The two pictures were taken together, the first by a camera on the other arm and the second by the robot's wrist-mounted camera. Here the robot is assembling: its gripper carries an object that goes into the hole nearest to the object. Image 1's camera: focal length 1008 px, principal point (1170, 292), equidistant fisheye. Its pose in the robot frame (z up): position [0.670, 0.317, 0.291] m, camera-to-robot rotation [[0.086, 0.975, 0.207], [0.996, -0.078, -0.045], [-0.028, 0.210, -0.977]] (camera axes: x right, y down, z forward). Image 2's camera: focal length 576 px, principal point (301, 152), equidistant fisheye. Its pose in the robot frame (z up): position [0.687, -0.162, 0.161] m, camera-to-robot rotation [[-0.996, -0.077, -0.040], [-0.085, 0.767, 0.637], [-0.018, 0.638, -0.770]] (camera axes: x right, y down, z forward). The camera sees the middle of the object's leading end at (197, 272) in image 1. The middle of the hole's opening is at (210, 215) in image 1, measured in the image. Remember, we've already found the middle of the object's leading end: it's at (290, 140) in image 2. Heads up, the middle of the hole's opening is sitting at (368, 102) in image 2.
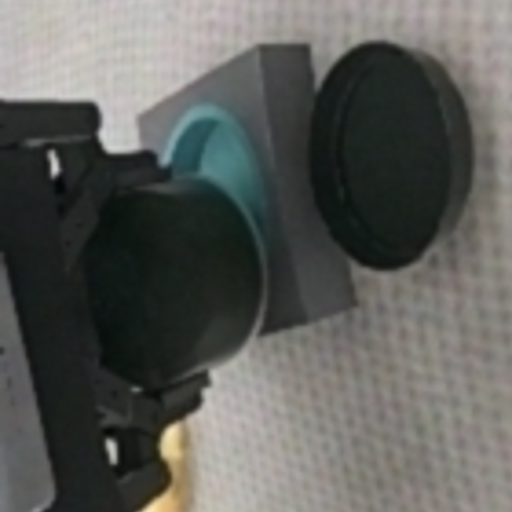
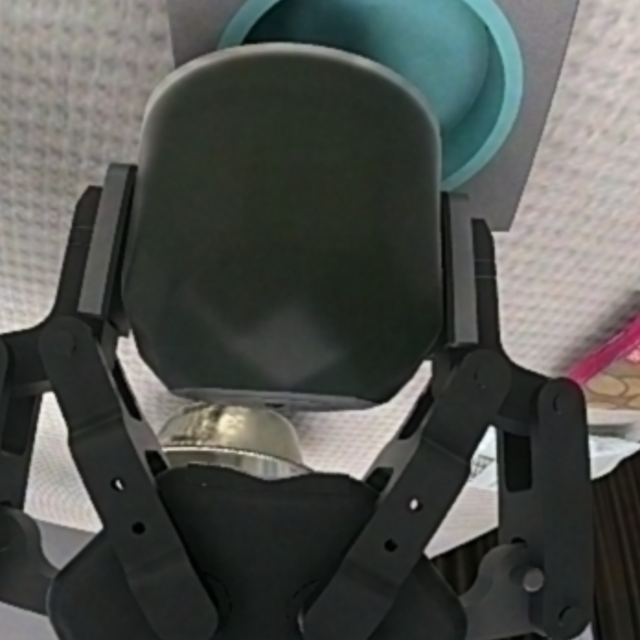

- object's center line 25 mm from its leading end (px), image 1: (163, 282)
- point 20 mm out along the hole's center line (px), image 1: (174, 223)
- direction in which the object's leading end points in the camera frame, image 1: [-0.32, -0.16, 0.93]
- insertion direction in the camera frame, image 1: [0.03, -0.21, 0.98]
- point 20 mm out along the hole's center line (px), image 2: (373, 147)
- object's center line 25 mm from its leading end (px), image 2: (285, 230)
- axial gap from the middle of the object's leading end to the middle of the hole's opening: 15 mm
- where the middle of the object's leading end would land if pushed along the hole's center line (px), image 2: (292, 107)
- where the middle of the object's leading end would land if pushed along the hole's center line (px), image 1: (223, 265)
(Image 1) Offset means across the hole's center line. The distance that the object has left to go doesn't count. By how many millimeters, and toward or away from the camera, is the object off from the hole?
4 mm toward the camera.
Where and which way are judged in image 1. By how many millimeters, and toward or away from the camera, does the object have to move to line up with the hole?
4 mm away from the camera.
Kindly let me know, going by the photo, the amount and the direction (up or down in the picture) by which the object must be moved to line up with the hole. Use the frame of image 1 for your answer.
Up, 21 mm
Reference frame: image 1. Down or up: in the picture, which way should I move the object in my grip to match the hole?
up
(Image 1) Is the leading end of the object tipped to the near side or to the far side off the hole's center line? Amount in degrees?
20° to the far side
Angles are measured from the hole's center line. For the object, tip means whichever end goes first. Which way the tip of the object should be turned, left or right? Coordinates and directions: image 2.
It should be turned to the left.
